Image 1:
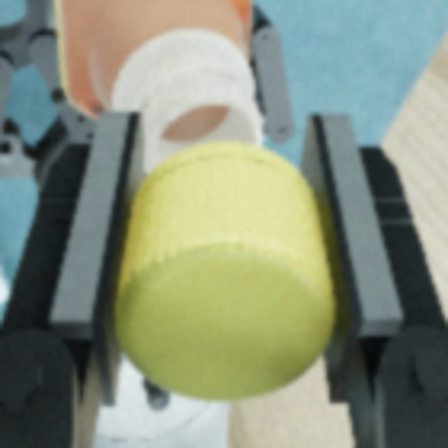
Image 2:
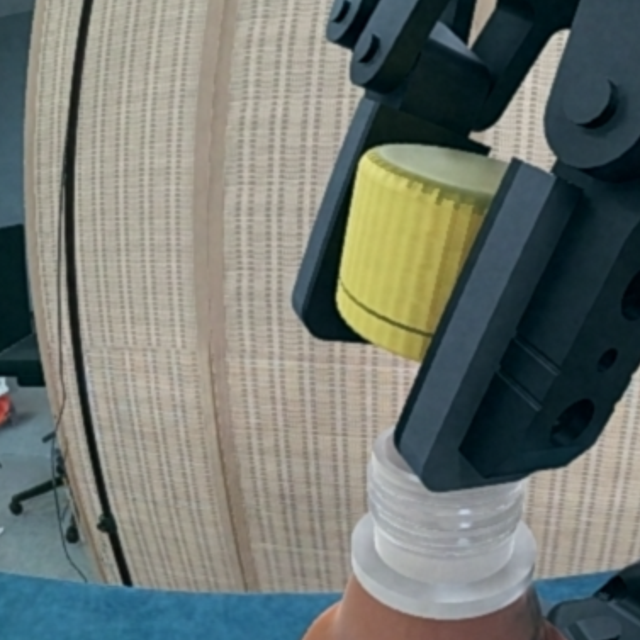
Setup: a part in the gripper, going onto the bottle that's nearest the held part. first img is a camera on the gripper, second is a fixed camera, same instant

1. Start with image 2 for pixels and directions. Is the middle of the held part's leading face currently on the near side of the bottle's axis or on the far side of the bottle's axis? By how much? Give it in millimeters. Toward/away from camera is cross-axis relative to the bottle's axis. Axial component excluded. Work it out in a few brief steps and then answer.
Image 2: leading end at (443,315), bottle at (448,448)
Image 1: leading end at (224,215), bottle at (206,149)
Let g be the gap along the axis, d the offset away from image 2's camera, and s the offset to the right in image 2
s ≈ -1.9 mm
In image 2 it looks 18.7 mm out along the axis: 0.9 g + 0.45 d + 0.01 s = 18.7
In image 1 it looks -1.3 mm across the axis (right is positive): 0.58 d - 0.81 s = -1.3
Solving: g = 23.2 mm, d = -4.9 mm
=> 4.9 mm to the near side
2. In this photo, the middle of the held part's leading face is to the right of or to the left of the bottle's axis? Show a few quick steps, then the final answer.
Leading end at (443,315), bottle at (448,448)
Gap along the axis ≈ 23.3 mm
Pushed straight on, it lands at (436,461)
Its miss has a component of 11.7 px left
Scale that way ≈ 6.23 px/mm
Offset = 11.7 / 6.23 = 1.9 mm
=> left
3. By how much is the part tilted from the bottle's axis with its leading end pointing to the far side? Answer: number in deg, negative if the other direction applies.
+12
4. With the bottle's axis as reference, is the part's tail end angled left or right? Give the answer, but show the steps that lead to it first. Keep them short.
Leading end at (443,315)
20 mm back along its center line: (476,179)
If it were straight, that would be at (454,173)
The difference has a component of 22.6 px right
At about 7.51 px/mm, that's 22.6 / 7.51 = 3.0 mm
Its tail end leans asin(3.0 / 20) = 9° that way, so its leading end points left
=> right
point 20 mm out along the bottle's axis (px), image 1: (233,219)
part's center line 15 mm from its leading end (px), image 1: (225,291)
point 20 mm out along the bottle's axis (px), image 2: (455,329)
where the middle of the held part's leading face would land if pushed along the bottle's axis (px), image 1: (193,134)
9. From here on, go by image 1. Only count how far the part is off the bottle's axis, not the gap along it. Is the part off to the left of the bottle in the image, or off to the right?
It's off to the left.
